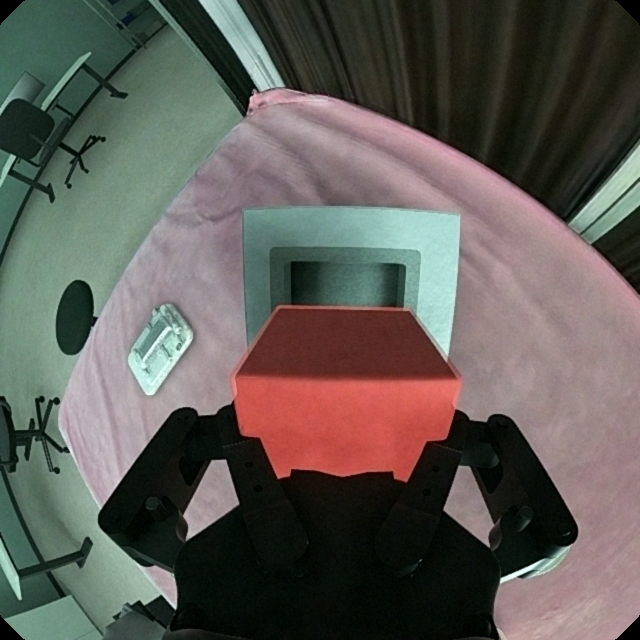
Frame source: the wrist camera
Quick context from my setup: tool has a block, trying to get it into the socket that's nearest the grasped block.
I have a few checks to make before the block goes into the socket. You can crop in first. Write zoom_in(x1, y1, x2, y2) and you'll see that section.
zoom_in(220, 220, 530, 530)
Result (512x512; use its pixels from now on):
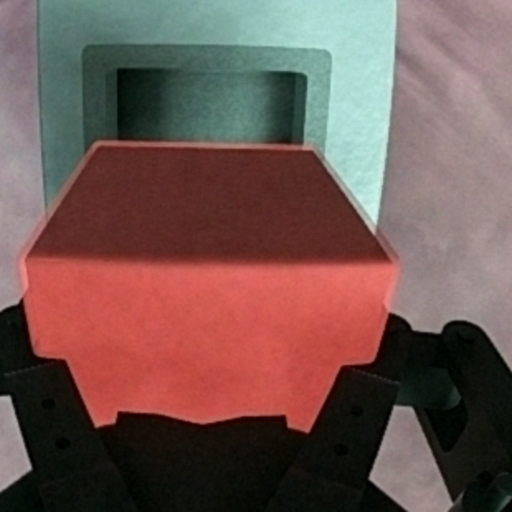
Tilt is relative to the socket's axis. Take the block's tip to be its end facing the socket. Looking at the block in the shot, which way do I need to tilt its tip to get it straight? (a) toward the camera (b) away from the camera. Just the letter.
b
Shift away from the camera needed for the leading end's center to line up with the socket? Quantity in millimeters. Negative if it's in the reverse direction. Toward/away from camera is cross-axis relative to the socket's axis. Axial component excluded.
-18.7
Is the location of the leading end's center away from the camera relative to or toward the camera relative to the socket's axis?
away
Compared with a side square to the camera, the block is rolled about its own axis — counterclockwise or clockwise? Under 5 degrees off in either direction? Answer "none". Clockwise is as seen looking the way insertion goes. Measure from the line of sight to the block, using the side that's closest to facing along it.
none
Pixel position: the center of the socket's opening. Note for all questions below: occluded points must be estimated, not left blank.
[204, 168]
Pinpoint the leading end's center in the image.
[203, 243]
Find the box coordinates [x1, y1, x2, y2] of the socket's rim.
[105, 67, 307, 259]
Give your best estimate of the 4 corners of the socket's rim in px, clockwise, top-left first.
[105, 67], [307, 72], [292, 259], [109, 253]
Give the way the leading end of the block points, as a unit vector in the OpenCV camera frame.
[0.07, -0.33, 0.94]
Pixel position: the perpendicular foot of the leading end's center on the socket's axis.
[204, 189]
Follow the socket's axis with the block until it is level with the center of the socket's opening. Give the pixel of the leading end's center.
[203, 215]
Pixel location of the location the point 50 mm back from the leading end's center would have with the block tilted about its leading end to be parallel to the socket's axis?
[200, 328]
